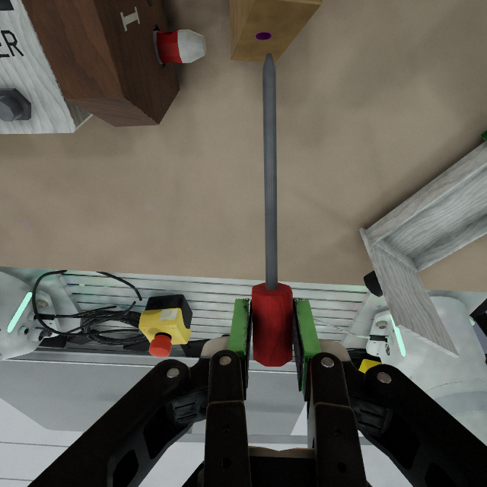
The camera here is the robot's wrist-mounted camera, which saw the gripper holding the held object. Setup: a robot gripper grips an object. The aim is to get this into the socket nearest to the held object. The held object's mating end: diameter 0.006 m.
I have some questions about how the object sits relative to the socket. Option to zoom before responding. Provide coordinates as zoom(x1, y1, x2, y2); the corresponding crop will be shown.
zoom(200, 0, 330, 130)
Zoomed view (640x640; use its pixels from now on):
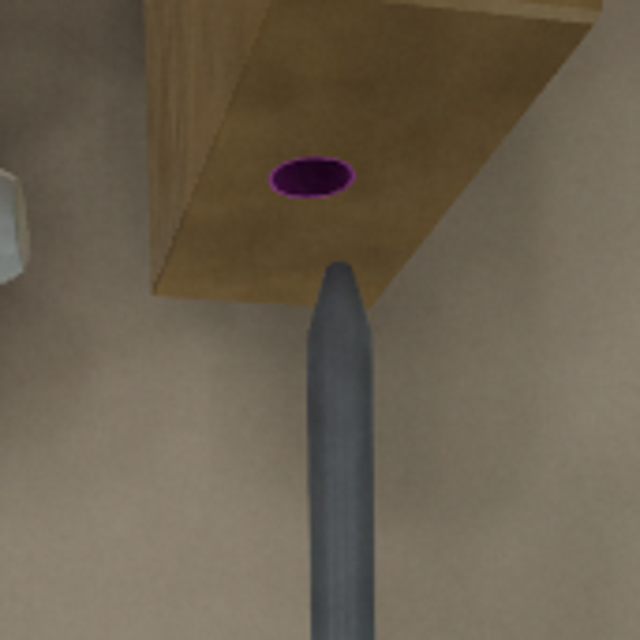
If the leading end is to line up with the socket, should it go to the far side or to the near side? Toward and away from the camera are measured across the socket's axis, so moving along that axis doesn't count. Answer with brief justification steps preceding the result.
Leading end at (338, 264), socket at (311, 178)
Gap along the axis ≈ 6.3 mm
Pushed straight in, it lands at (338, 185)
Its miss has a component of 8.8 px to the far side
Scale that way ≈ 5.48 px/mm
Offset = 8.8 / 5.48 = 1.6 mm
Answer: Near side
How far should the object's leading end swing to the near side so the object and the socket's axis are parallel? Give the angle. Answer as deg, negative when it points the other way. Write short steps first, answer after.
Leading end at (338, 264)
30 mm back along its center line: (342, 623)
If it were straight, that would be at (339, 624)
The difference has a component of 1.0 px to the near side
At about 1.97 px/mm, that's 1.0 / 1.97 = 0.5 mm
Its back end leans asin(0.5 / 30) = 1° that way, so its leading end points to the far side
Answer: 1
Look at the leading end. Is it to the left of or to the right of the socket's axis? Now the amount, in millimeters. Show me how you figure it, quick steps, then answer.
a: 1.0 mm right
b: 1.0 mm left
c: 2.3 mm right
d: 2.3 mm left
Leading end at (338, 264), socket at (311, 178)
Gap along the axis ≈ 6.3 mm
Pushed straight in, it lands at (338, 185)
Its miss has a component of 26.9 px right
Scale that way ≈ 11.56 px/mm
Offset = 26.9 / 11.56 = 2.3 mm
Answer: c
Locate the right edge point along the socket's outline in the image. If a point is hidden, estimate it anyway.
(351, 175)
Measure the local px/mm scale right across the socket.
11.6
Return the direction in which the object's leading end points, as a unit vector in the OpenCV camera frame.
[-0.03, -0.98, -0.18]
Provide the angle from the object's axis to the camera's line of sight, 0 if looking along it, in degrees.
68 deg
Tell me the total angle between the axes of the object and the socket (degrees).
1 deg
